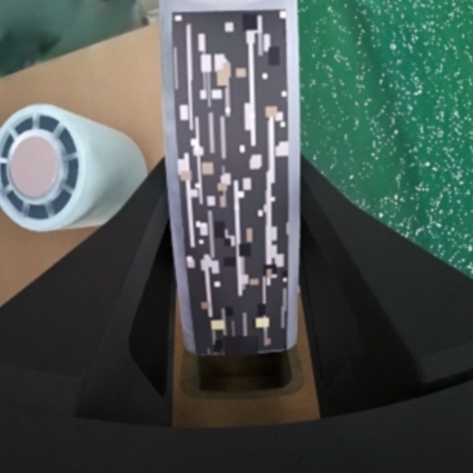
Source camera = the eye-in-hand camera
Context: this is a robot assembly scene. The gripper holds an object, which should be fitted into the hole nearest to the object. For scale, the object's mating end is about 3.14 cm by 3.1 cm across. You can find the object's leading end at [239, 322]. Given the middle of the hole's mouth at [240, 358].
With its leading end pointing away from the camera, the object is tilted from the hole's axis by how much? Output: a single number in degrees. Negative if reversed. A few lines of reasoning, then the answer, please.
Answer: Leading end at [239, 322]
50 mm back along its center line: [232, 169]
If it were straight, that would be at [236, 170]
The difference has a component of 0.8 px away from the camera
At about 1.19 px/mm, that's 0.8 / 1.19 = 0.7 mm
Its tail end leans asin(0.7 / 50) = 1° that way, so its leading end points toward the camera
Answer: -1
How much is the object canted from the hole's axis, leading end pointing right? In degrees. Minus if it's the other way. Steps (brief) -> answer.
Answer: Leading end at [239, 322]
50 mm back along its center line: [232, 169]
If it were straight, that would be at [236, 170]
The difference has a component of 3.6 px left
At about 3.89 px/mm, that's 3.6 / 3.89 = 0.9 mm
Its tail end leans asin(0.9 / 50) = 1° that way, so its leading end points right
Answer: 1
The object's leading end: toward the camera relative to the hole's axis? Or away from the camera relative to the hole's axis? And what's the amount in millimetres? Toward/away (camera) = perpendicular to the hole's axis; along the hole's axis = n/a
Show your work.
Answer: Leading end at [239, 322], hole at [240, 358]
Gap along the axis ≈ 28.4 mm
Pushed straight in, it lands at [240, 381]
Its miss has a component of 23.1 px toward the camera
Scale that way ≈ 1.91 px/mm
Offset = 23.1 / 1.91 = 12.1 mm
Answer: toward, 12.1 mm
